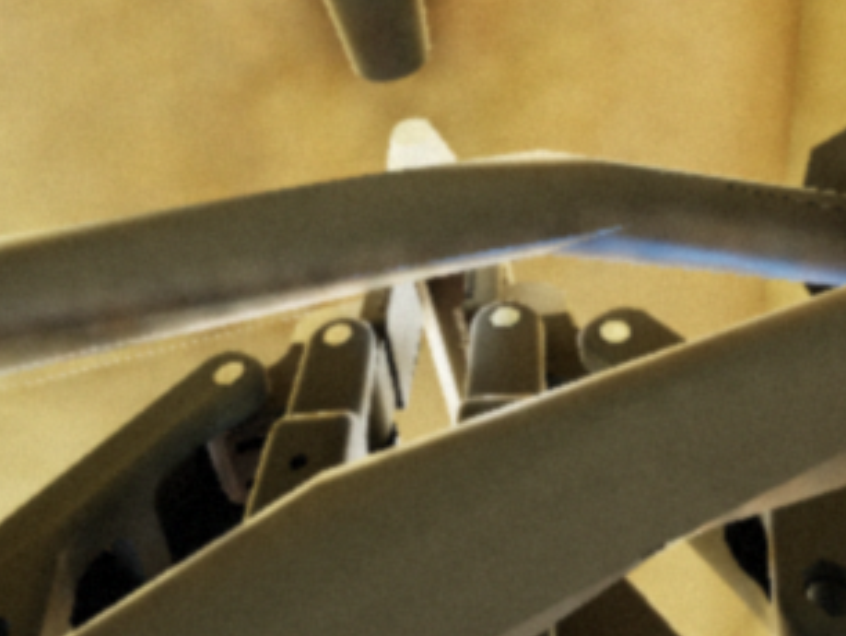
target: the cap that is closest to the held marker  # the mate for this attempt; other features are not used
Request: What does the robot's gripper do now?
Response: Swing the held marker's back end 5° towards the camera, pivoting on its leading end. Shift the held marker 8.6 mm away from the camera. Then push it straight in.
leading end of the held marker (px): (411, 132)
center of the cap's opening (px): (391, 59)
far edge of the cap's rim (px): (387, 42)
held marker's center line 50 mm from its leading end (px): (453, 292)
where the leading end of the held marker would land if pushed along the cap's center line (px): (397, 81)
